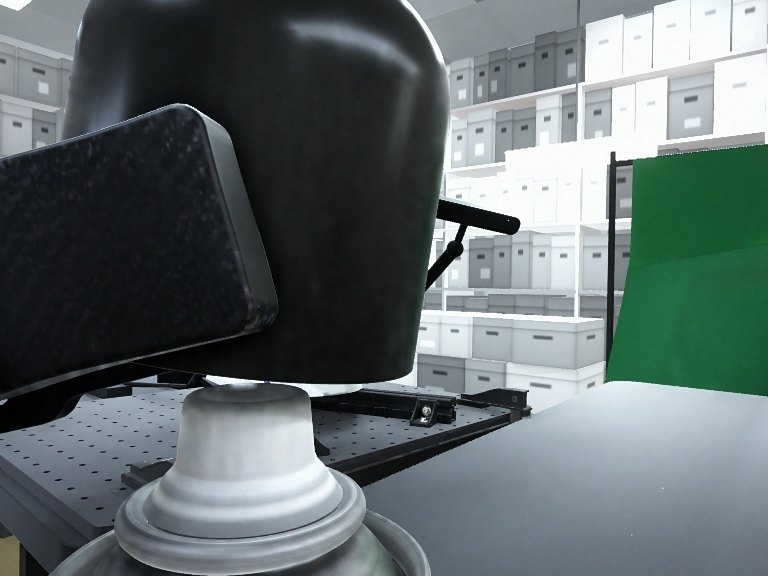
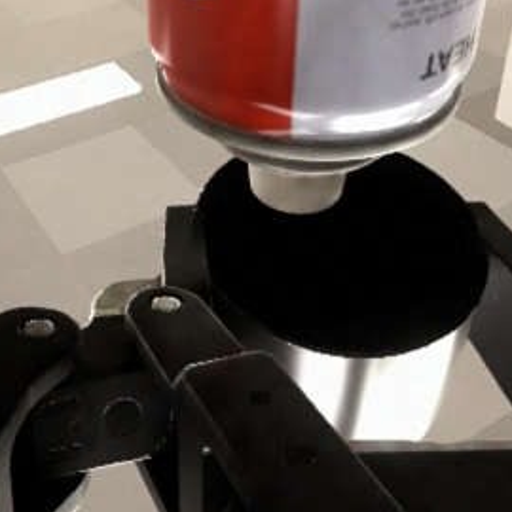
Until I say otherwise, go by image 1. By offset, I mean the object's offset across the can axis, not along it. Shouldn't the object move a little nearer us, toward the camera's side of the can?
Yes

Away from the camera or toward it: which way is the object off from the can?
away

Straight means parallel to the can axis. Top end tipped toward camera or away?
toward

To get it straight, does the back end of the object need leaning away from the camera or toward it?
Away from the camera

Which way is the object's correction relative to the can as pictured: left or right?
Right

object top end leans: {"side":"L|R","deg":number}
{"side":"R","deg":8}

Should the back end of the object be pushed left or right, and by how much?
Left, 8°
